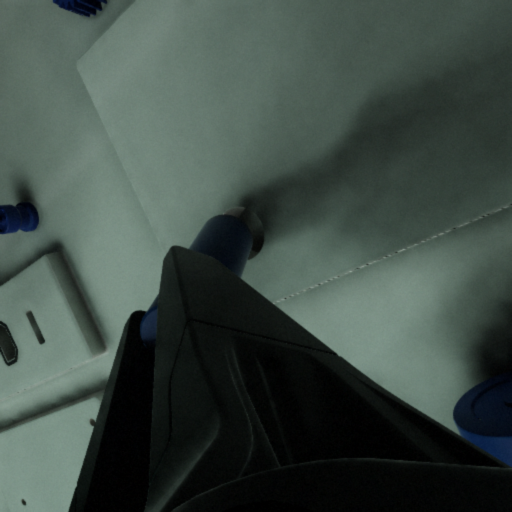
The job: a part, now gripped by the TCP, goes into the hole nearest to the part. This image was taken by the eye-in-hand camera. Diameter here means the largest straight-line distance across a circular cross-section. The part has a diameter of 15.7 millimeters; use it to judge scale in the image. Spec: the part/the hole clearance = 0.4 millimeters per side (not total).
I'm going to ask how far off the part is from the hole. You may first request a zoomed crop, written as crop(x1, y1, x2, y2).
crop(190, 180, 300, 290)
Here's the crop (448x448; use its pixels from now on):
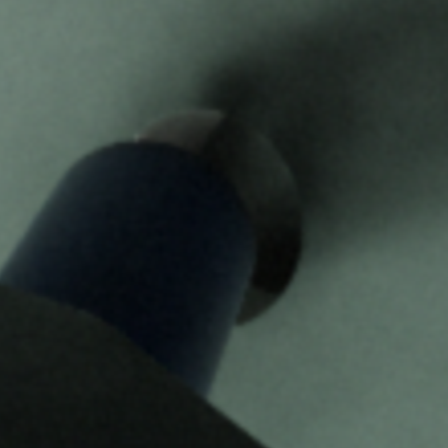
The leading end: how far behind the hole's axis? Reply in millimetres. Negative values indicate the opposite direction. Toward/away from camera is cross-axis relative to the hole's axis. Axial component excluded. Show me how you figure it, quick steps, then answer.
Leading end at x=150, y=239, hole at x=203, y=220
Gap along the axis ≈ 8.0 mm
Pushed straight in, it lands at x=202, y=222
Its miss has a component of 0.9 px away from the viewer
Scale that way ≈ 11.22 px/mm
Offset = 0.9 / 11.22 = 0.1 mm
=> 0.1
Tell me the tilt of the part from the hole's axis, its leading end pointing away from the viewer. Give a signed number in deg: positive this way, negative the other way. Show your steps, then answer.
Leading end at x=150, y=239
10 mm back along its center line: x=121, y=297
If it were straight, that would be at x=75, y=261
The difference has a component of 26.3 px toward the viewer
At about 12.23 px/mm, that's 26.3 / 12.23 = 2.2 mm
Its tail end leans asin(2.2 / 10) = 13° that way, so its leading end points away from the viewer
=> 13
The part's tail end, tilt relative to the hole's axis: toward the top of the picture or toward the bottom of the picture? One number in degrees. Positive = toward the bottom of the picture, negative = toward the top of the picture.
19
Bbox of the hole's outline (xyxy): [110, 110, 301, 327]
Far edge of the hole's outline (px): x=114, y=247
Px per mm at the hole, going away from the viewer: 11.2
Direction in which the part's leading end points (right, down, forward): [0.14, -0.43, 0.89]
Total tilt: 23 degrees
